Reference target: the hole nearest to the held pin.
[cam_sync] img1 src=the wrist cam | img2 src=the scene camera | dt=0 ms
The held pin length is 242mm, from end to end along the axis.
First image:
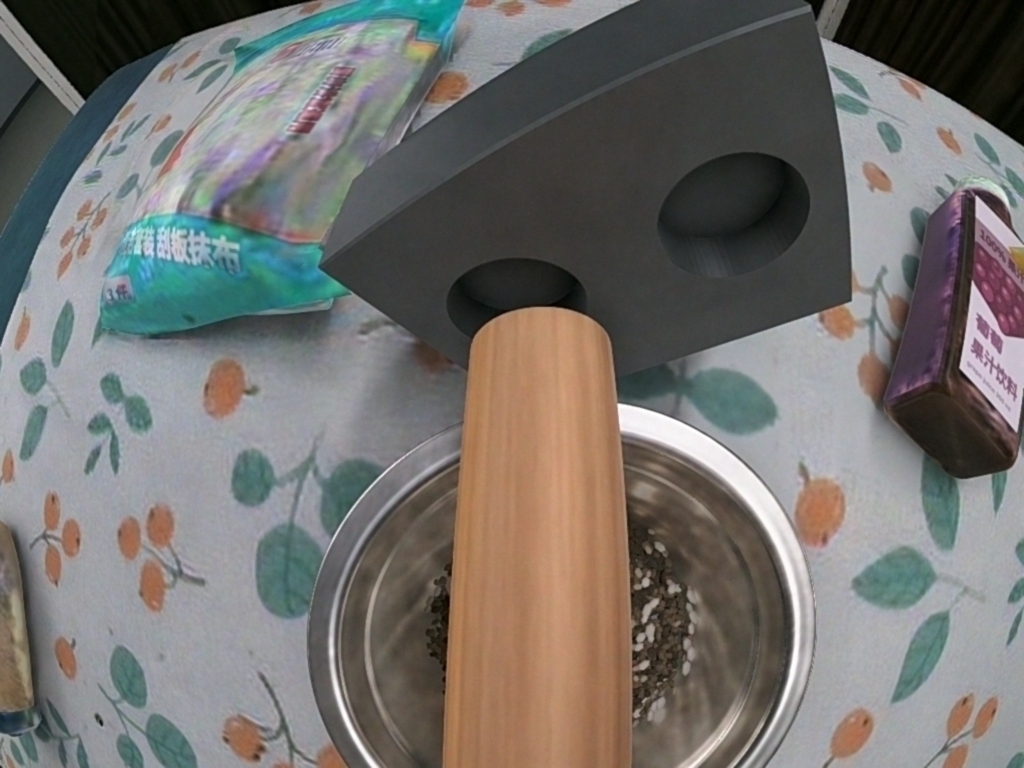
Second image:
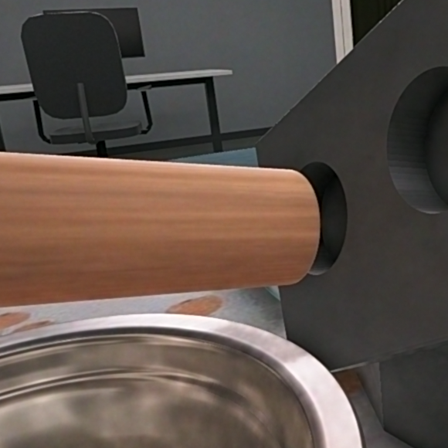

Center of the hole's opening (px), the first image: (517, 309)
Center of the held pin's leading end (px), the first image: (541, 348)
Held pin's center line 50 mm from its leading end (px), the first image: (541, 632)
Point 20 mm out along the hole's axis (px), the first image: (517, 398)
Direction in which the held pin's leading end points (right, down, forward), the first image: [0.02, -0.86, 0.50]
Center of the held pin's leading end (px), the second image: (291, 227)
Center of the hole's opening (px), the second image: (314, 218)
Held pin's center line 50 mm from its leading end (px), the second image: (46, 230)
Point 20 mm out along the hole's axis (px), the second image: (239, 218)
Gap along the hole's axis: 8.9 mm
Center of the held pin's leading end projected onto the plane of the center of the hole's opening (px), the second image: (323, 226)
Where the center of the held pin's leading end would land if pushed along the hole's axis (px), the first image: (540, 312)
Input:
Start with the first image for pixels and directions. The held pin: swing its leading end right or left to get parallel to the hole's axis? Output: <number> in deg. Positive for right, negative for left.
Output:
-1
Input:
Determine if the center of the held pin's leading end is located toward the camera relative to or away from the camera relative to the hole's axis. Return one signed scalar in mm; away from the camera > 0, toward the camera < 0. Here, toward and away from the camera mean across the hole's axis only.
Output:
1.1
